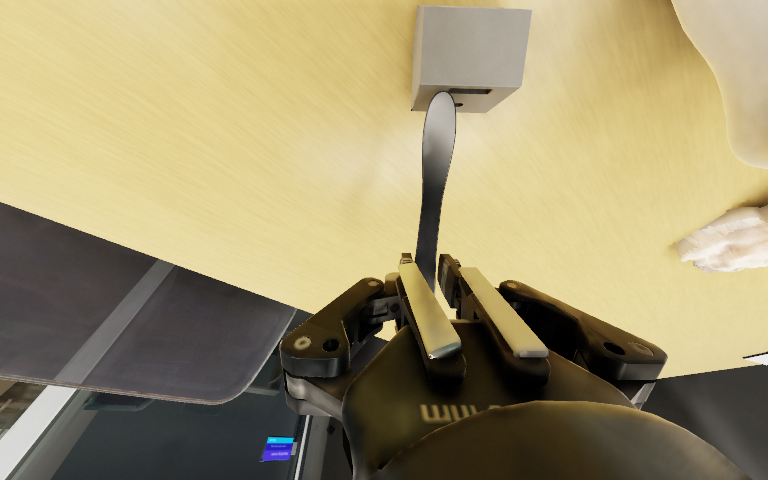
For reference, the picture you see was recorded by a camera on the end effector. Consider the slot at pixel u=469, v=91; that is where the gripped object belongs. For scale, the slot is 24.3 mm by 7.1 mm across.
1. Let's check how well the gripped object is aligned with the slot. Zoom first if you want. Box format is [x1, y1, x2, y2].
[350, 30, 530, 210]
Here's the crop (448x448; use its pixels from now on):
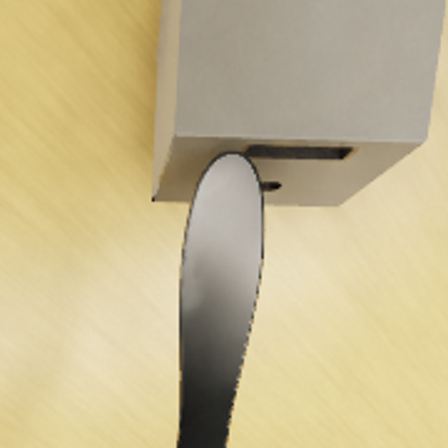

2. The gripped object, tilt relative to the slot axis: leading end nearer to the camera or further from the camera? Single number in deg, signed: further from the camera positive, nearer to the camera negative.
-7

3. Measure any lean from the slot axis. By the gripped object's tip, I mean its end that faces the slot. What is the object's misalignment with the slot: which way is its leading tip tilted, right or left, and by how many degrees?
Right, 2 degrees

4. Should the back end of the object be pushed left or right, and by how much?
Right, 2°

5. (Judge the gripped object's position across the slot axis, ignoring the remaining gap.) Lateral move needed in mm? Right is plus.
14 mm

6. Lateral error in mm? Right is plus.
-14 mm

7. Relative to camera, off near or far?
Near

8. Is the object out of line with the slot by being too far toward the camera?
Yes
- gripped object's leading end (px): (232, 151)
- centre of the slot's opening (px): (297, 152)
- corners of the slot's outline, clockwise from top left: (249, 144), (355, 147), (342, 160), (241, 157)
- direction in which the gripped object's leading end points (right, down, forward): [0.04, -0.94, -0.33]
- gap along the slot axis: 1 mm
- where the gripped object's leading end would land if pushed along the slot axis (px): (233, 145)
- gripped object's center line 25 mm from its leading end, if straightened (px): (224, 268)
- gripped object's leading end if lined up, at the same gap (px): (296, 158)
